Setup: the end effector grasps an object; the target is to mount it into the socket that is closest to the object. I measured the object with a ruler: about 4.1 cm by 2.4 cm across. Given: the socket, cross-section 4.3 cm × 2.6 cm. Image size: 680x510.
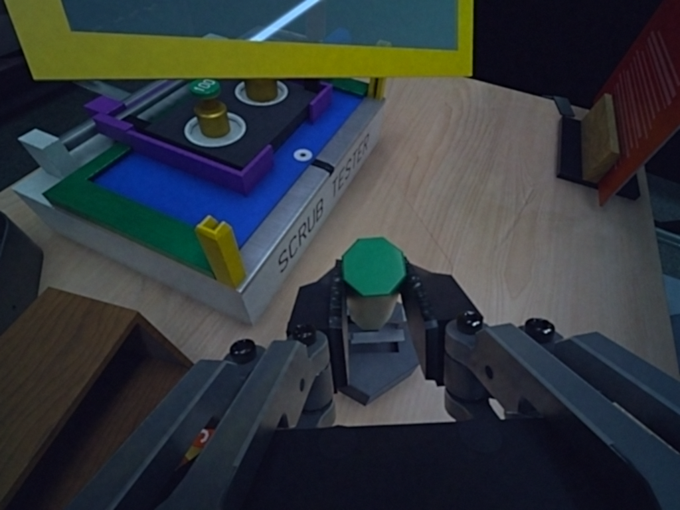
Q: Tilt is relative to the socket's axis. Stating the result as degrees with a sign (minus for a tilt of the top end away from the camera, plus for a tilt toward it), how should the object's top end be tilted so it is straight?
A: -17°
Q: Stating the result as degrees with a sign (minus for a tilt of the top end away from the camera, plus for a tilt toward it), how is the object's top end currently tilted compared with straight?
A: +17°
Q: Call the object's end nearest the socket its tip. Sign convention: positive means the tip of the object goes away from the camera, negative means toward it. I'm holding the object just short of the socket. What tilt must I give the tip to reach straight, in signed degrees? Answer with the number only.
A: -17
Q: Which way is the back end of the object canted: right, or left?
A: It's canted left.
